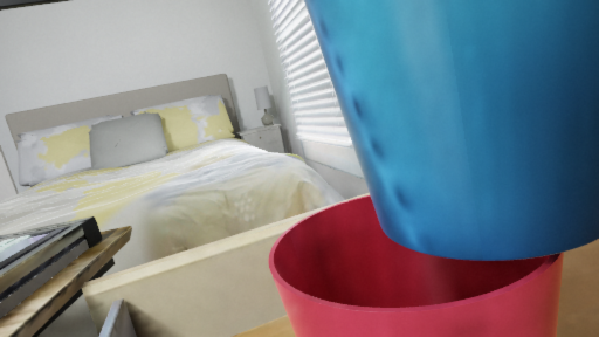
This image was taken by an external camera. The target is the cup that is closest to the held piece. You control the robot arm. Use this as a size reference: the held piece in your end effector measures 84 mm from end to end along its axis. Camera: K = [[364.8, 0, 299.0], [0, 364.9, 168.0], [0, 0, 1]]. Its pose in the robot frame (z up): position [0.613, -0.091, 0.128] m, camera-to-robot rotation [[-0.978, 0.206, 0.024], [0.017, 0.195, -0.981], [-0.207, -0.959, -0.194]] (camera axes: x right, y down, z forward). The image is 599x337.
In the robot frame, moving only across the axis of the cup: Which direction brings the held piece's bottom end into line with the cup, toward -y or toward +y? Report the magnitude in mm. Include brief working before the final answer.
Move to the right ≈ -22.8 mm, along [-0.95, 0.33, 0.00]
Move further from the camera ≈ -3.9 mm, along [-0.33, -0.95, 0.00]
y: -22.8 × 0.33 + -3.9 × -0.95 = -3.8 mm
So: 3.8 mm -y

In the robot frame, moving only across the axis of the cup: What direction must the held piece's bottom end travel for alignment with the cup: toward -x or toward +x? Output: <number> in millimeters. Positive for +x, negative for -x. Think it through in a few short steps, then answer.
Move to the right ≈ -22.8 mm, along [-0.95, 0.33, 0.00]
Move further from the camera ≈ -3.9 mm, along [-0.33, -0.95, 0.00]
x: -22.8 × -0.95 + -3.9 × -0.33 = 22.9 mm
So: 22.9

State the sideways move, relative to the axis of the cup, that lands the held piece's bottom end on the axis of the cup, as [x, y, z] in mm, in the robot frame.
[22.8, -3.7, 0.0]

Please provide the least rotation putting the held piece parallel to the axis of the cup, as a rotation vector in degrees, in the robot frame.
[1, -1, 0]

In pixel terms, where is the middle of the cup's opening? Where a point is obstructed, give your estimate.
(399, 230)

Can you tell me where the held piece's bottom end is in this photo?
(484, 210)

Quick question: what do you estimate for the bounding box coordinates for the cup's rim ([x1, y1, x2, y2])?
[273, 188, 556, 307]

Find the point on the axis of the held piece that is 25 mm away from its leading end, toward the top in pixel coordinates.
(472, 121)

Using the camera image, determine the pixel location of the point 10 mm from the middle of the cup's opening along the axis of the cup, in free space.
(394, 197)

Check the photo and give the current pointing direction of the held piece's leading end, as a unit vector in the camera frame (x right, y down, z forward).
[0.23, 0.95, 0.20]

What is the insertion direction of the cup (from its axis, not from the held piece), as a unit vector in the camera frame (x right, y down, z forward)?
[0.21, 0.96, 0.19]

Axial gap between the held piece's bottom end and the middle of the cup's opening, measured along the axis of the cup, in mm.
2.2 mm

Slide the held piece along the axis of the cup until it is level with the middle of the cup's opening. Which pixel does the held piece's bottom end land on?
(485, 218)

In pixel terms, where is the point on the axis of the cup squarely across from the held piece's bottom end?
(398, 222)

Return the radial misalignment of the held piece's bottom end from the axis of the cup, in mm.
23.1
